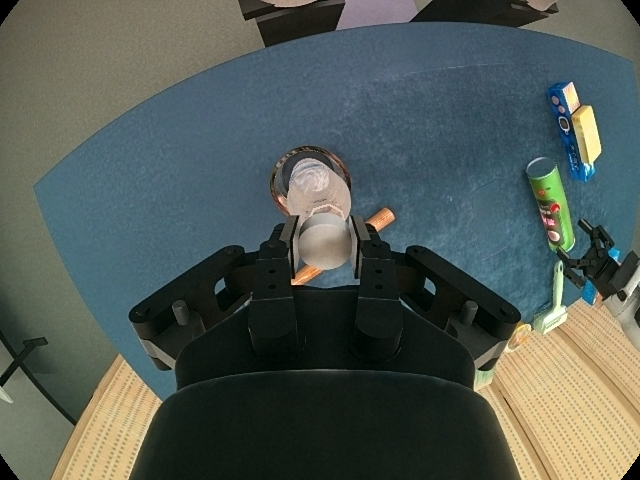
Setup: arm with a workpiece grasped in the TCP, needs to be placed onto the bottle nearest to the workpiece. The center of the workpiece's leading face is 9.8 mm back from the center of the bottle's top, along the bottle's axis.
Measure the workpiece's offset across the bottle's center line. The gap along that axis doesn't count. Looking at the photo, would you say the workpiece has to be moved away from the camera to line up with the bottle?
No
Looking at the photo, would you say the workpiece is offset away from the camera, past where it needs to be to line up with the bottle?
Yes
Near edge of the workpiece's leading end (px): (317, 213)
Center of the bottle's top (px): (326, 223)
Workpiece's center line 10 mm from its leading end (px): (324, 245)
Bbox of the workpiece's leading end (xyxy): [299, 212, 350, 256]
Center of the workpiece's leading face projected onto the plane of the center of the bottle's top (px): (323, 230)
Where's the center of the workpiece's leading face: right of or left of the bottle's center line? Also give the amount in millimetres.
Left, 3.2 mm
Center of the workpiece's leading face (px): (324, 235)
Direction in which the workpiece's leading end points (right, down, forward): [0.01, -0.53, 0.85]
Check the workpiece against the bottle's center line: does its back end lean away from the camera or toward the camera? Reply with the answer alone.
Away
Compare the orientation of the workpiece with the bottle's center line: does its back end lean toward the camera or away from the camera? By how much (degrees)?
Away, 9 deg
